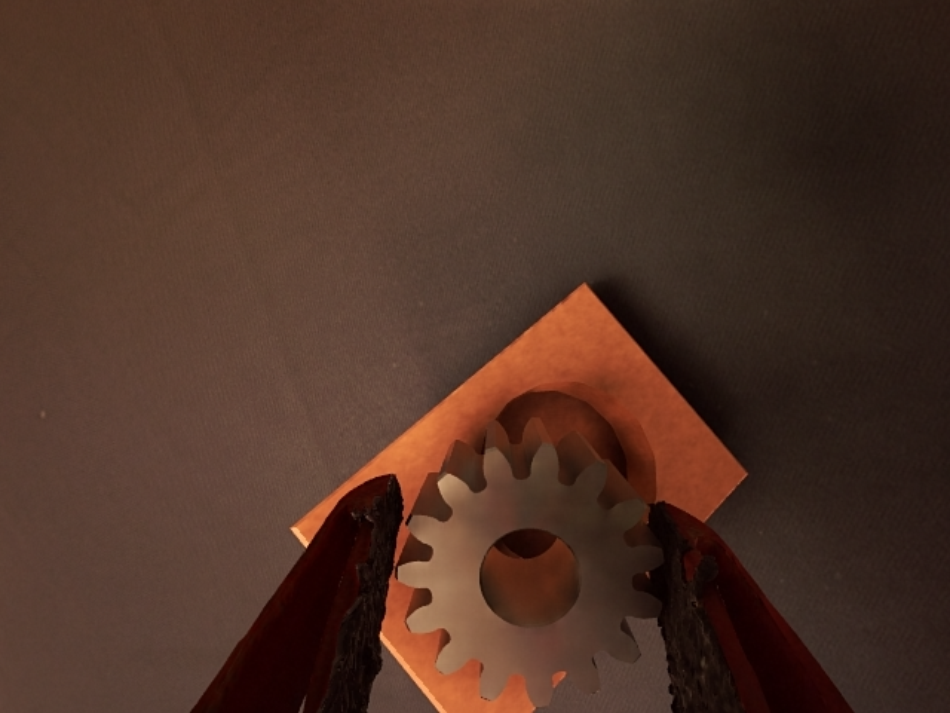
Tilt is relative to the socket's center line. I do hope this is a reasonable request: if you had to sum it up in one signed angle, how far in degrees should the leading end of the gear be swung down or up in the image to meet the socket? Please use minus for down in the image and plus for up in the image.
-17°
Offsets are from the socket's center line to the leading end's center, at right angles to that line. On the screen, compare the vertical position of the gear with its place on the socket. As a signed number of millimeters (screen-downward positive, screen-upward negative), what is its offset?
+11.0 mm
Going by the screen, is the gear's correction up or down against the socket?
The correction is up on the screen.
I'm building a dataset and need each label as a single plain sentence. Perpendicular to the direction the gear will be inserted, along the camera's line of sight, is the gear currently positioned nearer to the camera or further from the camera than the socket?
It is positioned nearer to the camera.
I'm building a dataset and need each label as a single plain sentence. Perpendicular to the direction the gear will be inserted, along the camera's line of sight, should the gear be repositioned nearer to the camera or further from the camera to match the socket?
It should be repositioned further from the camera.
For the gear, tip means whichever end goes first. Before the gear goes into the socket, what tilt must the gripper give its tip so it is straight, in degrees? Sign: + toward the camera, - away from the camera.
+11°
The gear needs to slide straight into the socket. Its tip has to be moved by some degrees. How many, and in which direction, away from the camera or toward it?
11 degrees, toward the camera.
